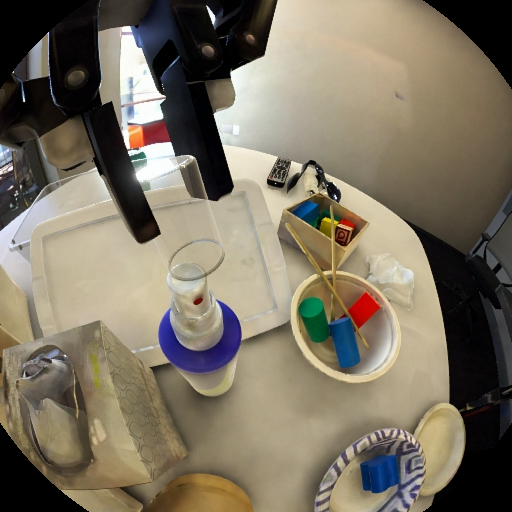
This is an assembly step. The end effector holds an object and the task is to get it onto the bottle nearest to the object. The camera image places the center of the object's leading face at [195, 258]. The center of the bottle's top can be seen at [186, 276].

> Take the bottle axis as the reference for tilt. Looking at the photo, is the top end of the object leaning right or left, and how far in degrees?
Left, 13.3°
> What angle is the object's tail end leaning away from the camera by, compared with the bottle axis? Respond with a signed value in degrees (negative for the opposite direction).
8.5
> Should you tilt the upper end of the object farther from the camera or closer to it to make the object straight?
closer
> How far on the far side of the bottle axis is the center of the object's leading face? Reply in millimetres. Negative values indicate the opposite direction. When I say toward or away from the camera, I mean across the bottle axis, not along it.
4
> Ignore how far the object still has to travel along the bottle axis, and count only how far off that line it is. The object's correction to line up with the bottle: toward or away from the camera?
Toward
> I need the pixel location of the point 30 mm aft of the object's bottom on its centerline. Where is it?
[168, 187]
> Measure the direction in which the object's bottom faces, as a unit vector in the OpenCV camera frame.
[0.13, 0.74, 0.66]
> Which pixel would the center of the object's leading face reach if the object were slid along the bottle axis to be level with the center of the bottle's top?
[196, 267]
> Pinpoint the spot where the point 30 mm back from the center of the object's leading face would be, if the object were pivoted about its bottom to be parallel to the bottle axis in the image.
[190, 187]
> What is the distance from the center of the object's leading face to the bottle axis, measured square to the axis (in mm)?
6 mm
